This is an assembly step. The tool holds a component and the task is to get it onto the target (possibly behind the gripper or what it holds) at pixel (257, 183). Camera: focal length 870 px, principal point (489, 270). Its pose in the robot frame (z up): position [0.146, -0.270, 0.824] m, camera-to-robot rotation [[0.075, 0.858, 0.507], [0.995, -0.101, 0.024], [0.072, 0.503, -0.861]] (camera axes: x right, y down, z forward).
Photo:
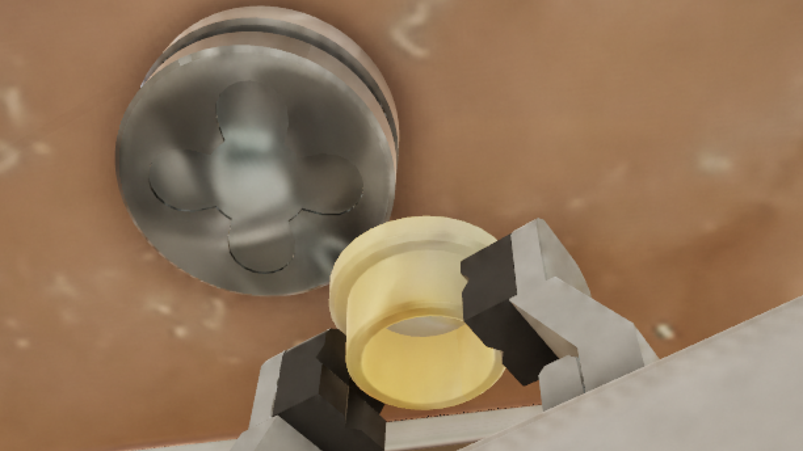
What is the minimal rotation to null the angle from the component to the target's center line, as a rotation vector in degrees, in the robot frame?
[1, -13, 0]
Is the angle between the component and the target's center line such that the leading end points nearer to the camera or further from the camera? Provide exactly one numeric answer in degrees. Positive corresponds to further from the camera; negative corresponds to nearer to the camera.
-12
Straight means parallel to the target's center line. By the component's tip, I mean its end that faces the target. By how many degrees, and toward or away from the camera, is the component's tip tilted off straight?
12 degrees, toward the camera.
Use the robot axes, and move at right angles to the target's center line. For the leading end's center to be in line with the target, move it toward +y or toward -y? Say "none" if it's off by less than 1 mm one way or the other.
-y
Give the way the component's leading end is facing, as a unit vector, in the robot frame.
[-0.23, -0.01, -0.97]
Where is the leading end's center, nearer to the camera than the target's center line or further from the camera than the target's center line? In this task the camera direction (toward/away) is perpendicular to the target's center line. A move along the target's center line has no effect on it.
Further
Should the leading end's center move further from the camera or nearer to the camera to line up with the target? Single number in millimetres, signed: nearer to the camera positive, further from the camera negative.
10
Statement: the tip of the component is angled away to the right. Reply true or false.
false
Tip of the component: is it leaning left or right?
Left.
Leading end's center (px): (424, 287)
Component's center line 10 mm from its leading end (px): (426, 327)
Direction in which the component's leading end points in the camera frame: [-0.10, -0.68, 0.72]
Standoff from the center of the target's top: 11 mm
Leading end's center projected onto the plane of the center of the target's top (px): (423, 257)
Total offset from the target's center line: 34 mm
